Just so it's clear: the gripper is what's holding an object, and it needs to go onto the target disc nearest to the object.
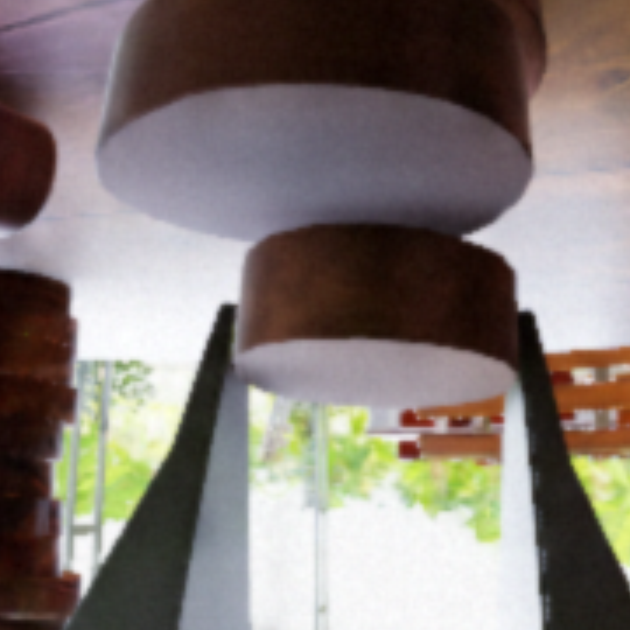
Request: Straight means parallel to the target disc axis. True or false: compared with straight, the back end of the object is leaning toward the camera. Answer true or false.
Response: true
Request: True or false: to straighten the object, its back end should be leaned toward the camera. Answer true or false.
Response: false
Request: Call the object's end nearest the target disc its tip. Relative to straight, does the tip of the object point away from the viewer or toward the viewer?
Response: away
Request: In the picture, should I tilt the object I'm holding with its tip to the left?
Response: Yes
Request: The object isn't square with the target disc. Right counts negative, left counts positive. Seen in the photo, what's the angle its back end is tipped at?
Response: 1.9°
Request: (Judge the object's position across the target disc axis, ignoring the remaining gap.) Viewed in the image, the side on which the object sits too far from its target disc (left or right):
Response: Right
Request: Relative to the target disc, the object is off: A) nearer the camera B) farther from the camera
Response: B
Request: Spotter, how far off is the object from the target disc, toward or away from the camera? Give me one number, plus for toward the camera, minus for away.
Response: -34 mm
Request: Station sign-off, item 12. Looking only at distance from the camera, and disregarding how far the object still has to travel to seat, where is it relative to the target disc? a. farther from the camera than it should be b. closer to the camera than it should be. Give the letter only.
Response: a
